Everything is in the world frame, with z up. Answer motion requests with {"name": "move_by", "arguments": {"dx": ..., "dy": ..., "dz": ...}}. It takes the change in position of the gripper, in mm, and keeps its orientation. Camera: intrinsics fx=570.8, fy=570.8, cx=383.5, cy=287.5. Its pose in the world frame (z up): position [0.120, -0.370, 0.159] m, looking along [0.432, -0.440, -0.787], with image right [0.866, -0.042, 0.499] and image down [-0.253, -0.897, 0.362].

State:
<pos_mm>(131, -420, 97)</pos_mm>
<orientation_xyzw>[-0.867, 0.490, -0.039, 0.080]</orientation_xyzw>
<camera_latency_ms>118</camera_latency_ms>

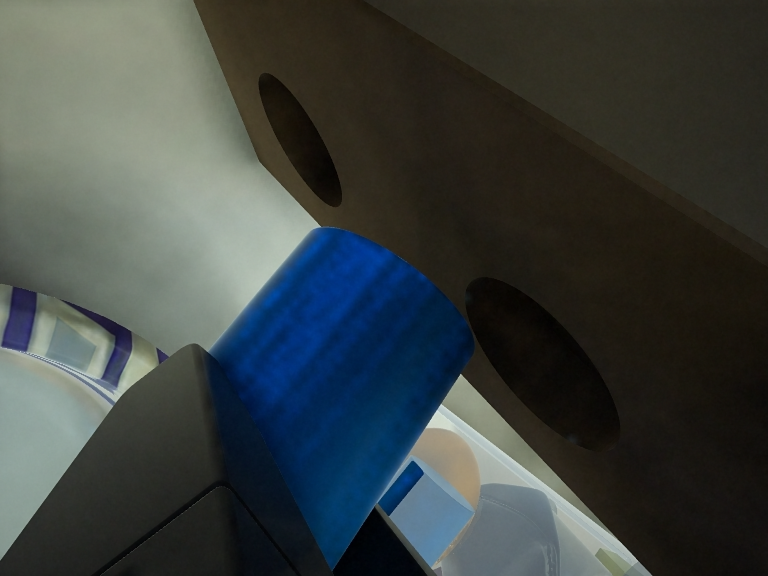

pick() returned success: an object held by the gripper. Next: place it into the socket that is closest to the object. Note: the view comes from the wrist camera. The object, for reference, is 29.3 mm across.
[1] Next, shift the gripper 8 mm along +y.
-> {"name": "move_by", "arguments": {"dx": 0, "dy": 8, "dz": 0}}
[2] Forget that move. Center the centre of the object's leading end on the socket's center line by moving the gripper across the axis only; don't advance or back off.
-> {"name": "move_by", "arguments": {"dx": 5, "dy": -14, "dz": 14}}
